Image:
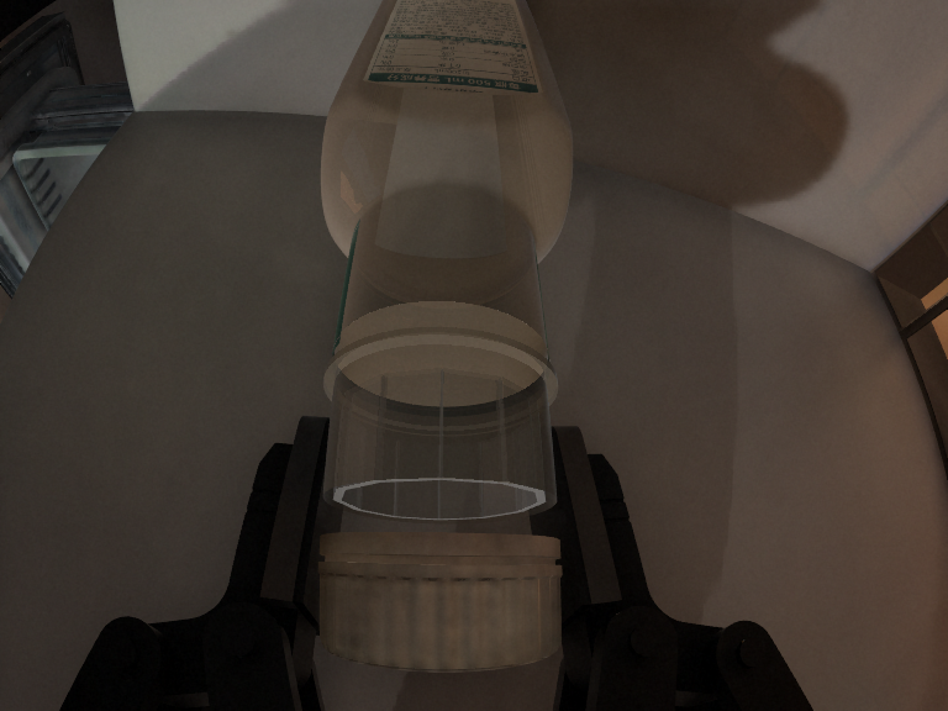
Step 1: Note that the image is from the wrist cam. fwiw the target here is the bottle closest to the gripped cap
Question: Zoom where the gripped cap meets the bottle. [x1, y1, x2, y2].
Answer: [180, 291, 600, 711]
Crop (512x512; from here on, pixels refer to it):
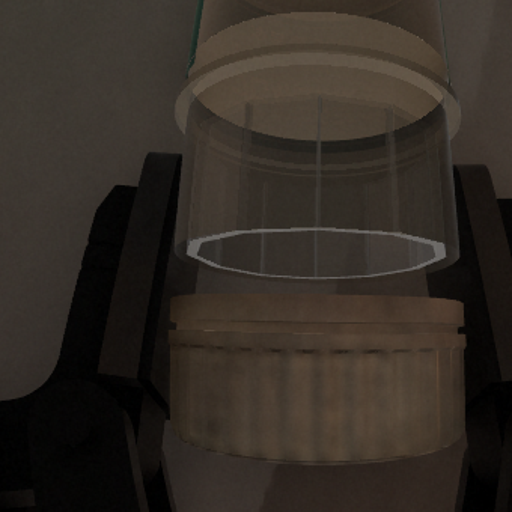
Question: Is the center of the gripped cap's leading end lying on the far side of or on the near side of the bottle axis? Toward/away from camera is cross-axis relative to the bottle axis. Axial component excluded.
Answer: Far side
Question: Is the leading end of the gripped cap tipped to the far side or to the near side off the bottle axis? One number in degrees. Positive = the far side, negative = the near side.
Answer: -1
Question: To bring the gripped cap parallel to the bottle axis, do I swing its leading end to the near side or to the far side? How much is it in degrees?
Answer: 1 deg to the far side
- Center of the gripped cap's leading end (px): (317, 308)
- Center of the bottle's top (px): (316, 259)
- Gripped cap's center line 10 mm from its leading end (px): (317, 377)
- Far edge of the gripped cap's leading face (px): (317, 317)
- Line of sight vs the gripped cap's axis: 85 deg
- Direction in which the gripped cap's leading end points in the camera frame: [-0.02, -0.88, 0.47]
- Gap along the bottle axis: 6.3 mm
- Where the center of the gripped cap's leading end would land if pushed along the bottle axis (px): (317, 265)
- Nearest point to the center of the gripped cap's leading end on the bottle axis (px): (316, 304)
